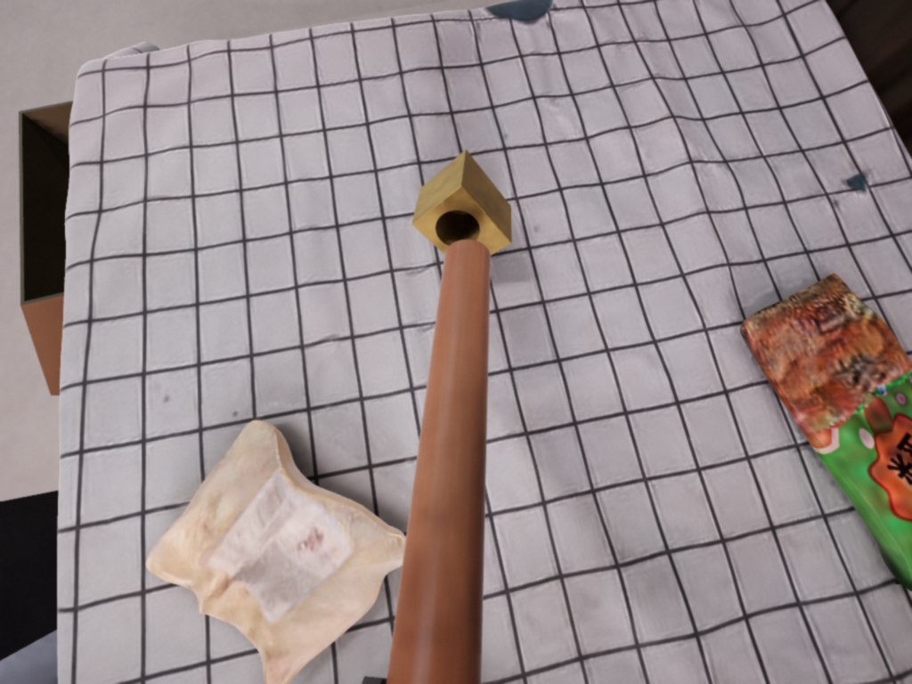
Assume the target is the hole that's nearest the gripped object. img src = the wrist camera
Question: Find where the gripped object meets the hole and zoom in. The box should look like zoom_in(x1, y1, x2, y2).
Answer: zoom_in(360, 160, 670, 470)
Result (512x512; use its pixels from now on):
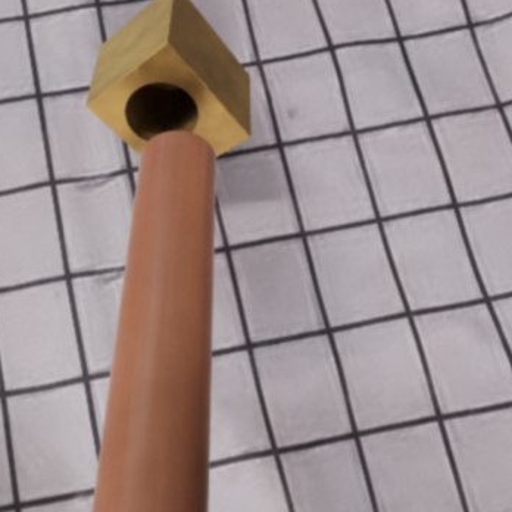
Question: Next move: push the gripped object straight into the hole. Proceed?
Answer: Not yet. Shift the gripped object 7.5 mm left and 7.4 mm away from the camera. Then guide it straight in.
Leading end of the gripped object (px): [178, 160]
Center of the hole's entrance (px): [161, 115]
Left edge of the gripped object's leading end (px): [140, 156]
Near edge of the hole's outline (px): [164, 82]
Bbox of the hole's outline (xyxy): [125, 82, 198, 144]
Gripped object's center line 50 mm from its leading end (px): [168, 279]
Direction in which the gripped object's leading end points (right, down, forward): [0.07, -0.83, 0.56]
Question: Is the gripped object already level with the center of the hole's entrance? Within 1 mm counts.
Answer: No
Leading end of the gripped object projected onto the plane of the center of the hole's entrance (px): [183, 101]
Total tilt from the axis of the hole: 0.5 degrees
